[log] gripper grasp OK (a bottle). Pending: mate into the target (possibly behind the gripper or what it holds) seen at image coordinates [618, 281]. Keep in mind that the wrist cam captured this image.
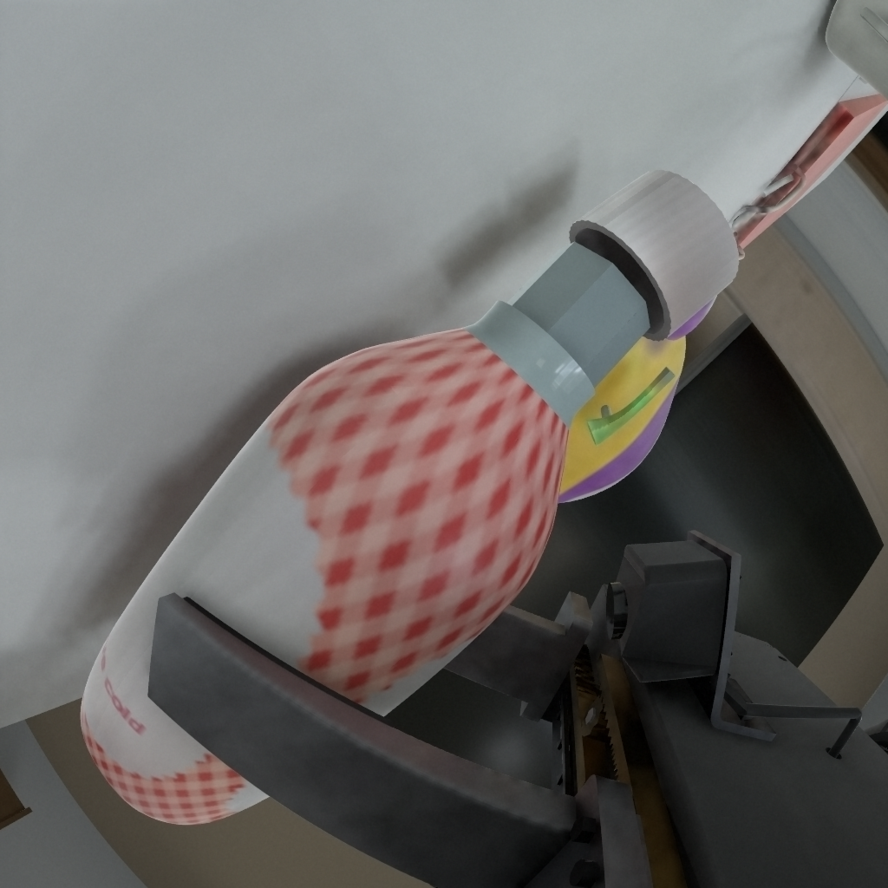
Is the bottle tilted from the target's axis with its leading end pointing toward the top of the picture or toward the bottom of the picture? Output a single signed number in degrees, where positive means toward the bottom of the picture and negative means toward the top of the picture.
-8

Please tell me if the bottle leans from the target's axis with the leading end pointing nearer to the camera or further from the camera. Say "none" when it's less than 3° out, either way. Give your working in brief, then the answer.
If it were straight, the bottle would be seen about 68° from end-on
It's seen about 70° from end-on
Its rear end leans 70 - 68 = 2° further from the camera, so its leading end points nearer to the camera
Final answer: none
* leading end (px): [605, 286]
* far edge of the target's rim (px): [601, 294]
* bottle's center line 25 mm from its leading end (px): [524, 370]
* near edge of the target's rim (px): [640, 265]
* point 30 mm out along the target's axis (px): [507, 368]
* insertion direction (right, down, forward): [0.78, -0.62, -0.12]
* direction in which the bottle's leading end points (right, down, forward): [0.69, -0.71, -0.14]
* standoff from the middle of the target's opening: 2.5 mm
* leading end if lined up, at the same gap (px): [609, 288]
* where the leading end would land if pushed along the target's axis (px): [613, 279]
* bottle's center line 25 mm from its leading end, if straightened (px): [513, 357]
